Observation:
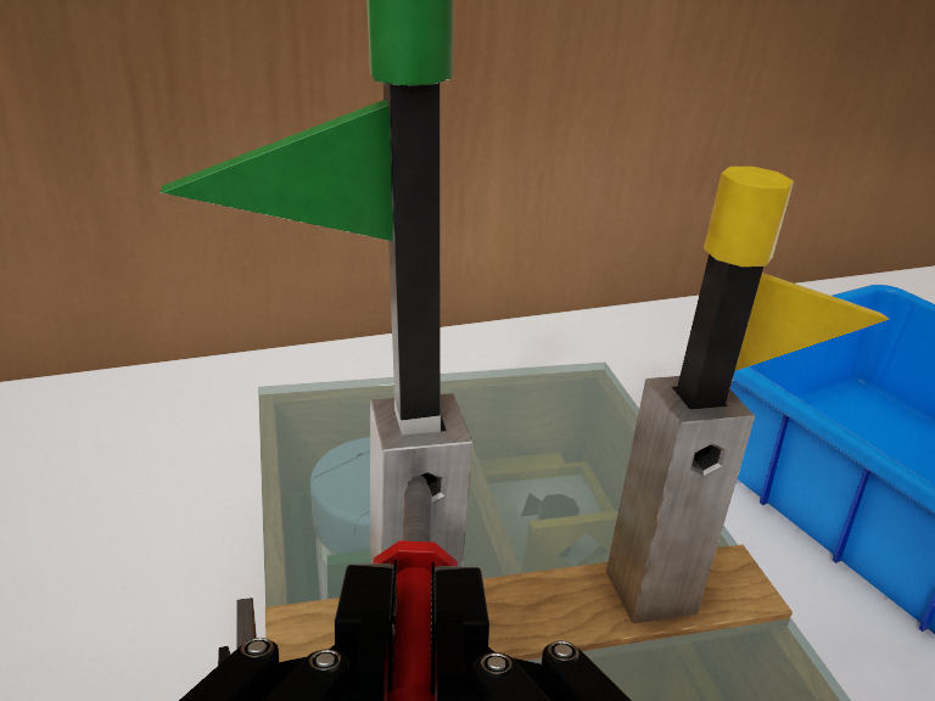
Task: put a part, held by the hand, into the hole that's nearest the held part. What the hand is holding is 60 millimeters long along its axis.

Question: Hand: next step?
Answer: Tilt the part's back end 12° right and 3° away from the camera, pivoting on its leading end. Shift the part 1.2 mm right and 3.7 mm away from the camera. Then guide it straight in.
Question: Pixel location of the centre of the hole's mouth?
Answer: (426, 488)
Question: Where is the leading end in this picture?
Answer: (418, 480)
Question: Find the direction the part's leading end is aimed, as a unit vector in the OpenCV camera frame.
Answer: [-0.03, -0.51, 0.86]
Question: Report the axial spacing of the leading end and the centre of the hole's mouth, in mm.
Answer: 0.9 mm
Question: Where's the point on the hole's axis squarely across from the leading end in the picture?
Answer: (427, 491)
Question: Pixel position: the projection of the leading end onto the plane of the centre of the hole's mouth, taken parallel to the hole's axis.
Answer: (417, 478)
